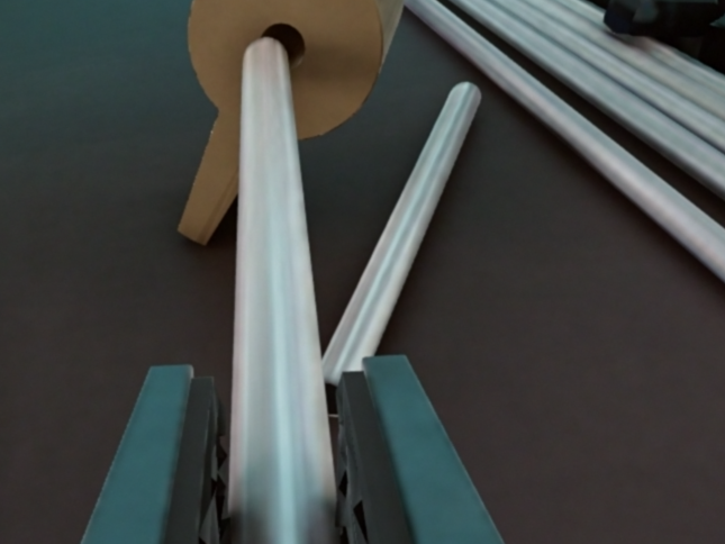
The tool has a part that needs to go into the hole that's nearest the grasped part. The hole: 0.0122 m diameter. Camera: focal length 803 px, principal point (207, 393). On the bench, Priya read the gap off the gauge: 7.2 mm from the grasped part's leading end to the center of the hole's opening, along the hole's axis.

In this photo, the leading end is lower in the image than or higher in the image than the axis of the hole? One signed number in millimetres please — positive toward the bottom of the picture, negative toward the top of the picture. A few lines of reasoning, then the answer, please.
Leading end at (265, 60), hole at (281, 47)
Gap along the axis ≈ 7.2 mm
Pushed straight in, it lands at (272, 50)
Its miss has a component of 3.6 px toward the bottom of the picture
Scale that way ≈ 3.87 px/mm
Offset = 3.6 / 3.87 = 0.9 mm
So: 0.9

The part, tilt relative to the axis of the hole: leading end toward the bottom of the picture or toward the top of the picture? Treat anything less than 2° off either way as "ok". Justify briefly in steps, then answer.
Leading end at (265, 60)
50 mm back along its center line: (268, 133)
If it were straight, that would be at (207, 152)
The difference has a component of 23.5 px toward the top of the picture
At about 4.4 px/mm, that's 23.5 / 4.4 = 5.3 mm
Its tail end leans asin(5.3 / 50) = 6° that way, so its leading end points toward the bottom of the picture
So: Down

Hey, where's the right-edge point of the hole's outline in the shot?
(305, 50)

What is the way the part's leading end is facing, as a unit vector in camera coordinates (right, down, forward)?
[0.04, -0.63, 0.78]

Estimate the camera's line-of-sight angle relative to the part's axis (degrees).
16°
